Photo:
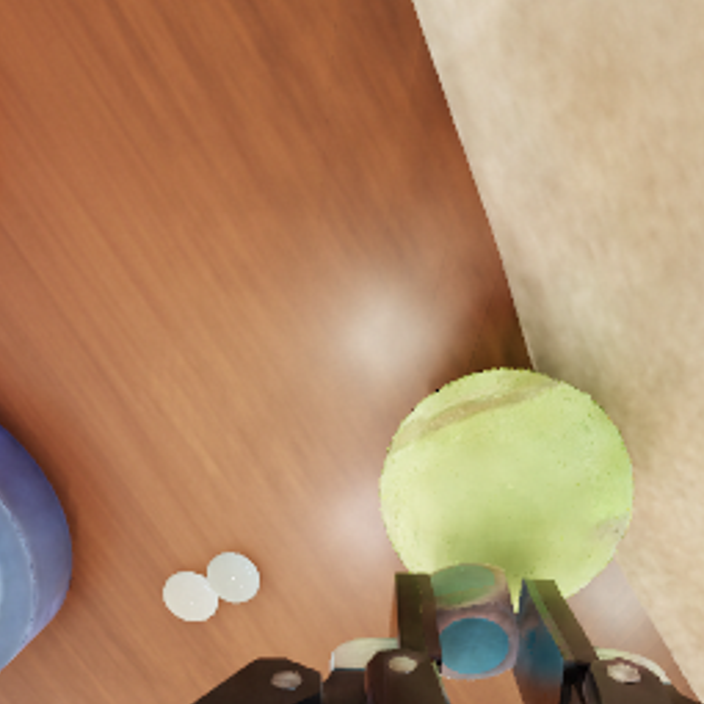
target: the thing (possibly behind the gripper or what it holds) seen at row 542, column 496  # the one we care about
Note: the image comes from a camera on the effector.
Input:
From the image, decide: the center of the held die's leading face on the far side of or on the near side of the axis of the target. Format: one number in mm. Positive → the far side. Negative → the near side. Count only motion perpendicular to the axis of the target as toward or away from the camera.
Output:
13
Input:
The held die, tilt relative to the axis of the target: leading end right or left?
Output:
left
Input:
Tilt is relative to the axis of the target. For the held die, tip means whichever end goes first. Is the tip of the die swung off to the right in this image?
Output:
No.
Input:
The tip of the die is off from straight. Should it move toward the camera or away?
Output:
toward
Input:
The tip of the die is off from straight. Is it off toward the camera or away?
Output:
away
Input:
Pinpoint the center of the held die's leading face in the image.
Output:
(464,597)
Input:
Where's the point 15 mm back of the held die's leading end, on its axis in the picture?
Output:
(471,629)
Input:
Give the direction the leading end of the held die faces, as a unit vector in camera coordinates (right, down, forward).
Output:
[0.03, -0.41, 0.91]
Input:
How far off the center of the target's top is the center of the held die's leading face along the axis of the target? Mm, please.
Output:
6 mm
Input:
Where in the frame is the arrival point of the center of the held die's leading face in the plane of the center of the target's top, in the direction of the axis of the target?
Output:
(466,585)
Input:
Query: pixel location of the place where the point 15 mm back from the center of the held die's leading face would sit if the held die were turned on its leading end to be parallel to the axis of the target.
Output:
(457,631)
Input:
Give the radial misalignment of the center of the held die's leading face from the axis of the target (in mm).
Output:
14 mm
